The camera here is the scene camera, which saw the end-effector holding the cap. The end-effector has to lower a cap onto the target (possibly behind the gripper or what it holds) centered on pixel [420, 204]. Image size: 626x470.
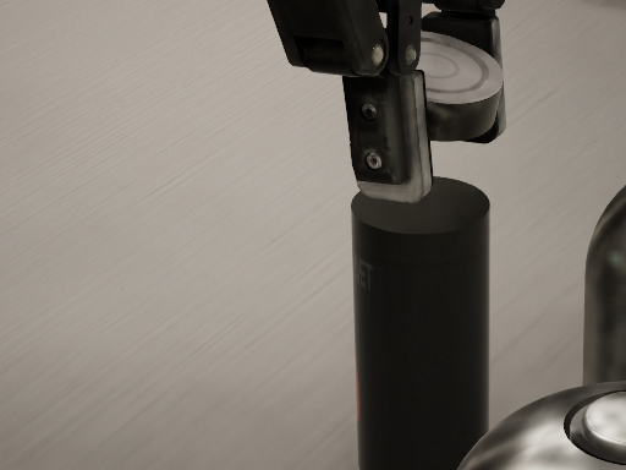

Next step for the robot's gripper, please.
Tilt the cap's upper end 11 degrees left and 6 degrees farther from the camera, pivoting on its leading end. Move the cap 1.6 mm left and 0.5 mm farther from the camera. Then push it straight on.

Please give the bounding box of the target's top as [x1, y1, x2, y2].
[351, 175, 489, 234]

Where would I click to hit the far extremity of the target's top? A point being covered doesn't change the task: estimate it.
(420, 175)

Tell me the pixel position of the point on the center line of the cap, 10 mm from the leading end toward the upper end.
(431, 73)

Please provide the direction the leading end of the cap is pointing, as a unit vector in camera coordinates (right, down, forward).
[-0.15, 0.84, 0.53]

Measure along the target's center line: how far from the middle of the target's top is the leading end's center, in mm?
31.0 mm

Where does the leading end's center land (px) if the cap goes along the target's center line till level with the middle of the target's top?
(425, 204)
